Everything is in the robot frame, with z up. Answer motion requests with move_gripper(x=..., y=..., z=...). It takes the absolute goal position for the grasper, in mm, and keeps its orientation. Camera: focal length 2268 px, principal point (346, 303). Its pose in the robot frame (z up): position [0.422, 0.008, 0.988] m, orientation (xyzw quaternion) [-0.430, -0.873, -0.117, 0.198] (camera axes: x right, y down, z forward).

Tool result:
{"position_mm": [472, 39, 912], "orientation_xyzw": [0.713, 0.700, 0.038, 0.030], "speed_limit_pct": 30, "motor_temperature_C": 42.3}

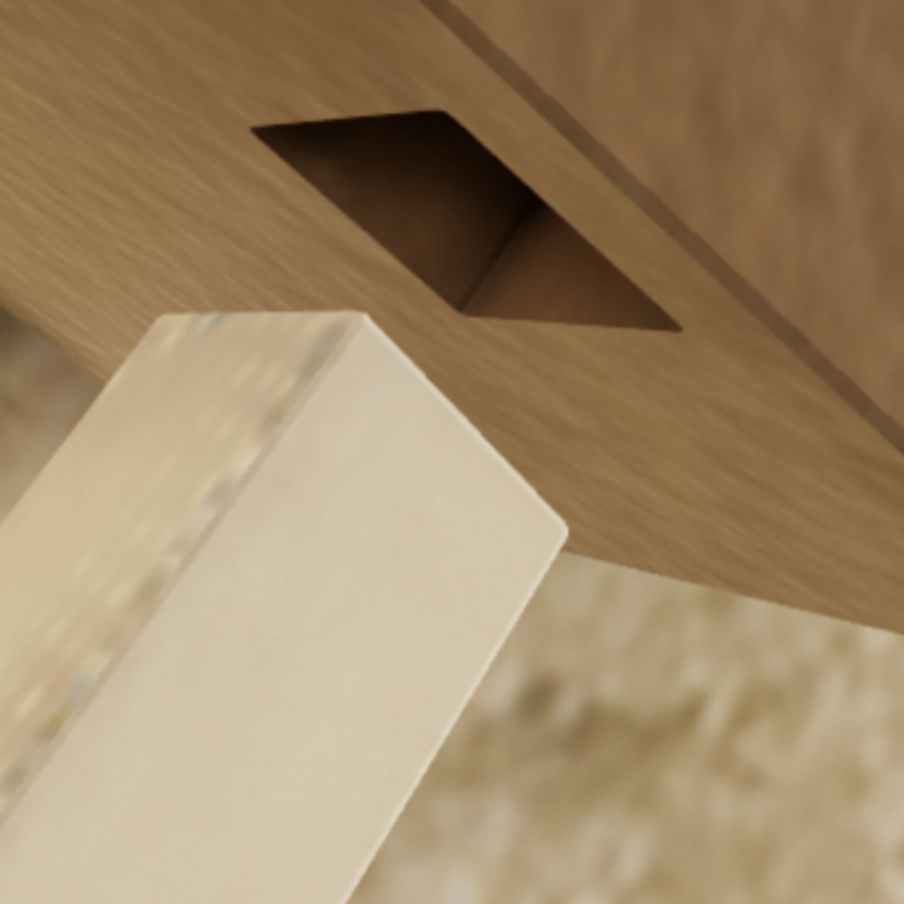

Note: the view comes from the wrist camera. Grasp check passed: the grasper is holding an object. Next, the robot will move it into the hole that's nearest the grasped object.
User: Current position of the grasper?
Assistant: [472, 39, 912]
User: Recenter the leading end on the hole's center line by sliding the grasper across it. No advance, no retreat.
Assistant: move_gripper(x=472, y=40, z=908)
